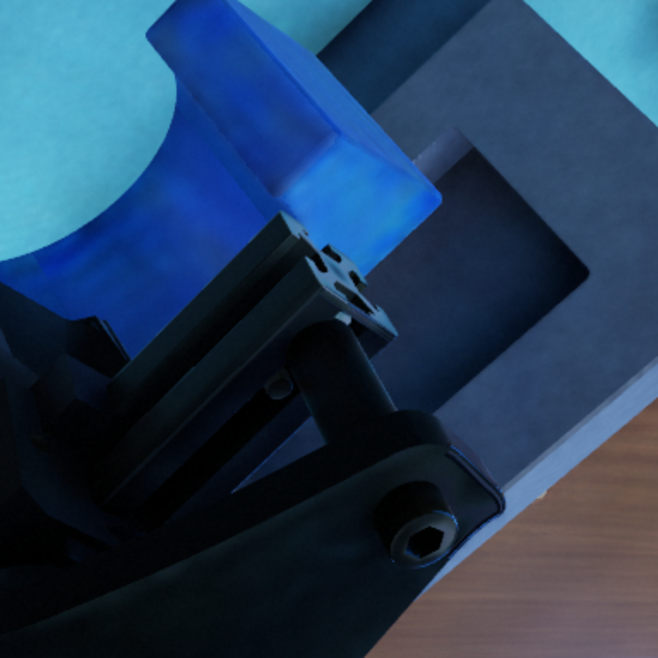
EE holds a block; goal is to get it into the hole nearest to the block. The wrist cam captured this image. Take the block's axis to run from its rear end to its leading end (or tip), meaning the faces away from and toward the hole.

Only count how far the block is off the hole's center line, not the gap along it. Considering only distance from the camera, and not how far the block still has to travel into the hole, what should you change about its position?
Move it closer to the camera

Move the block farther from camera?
No
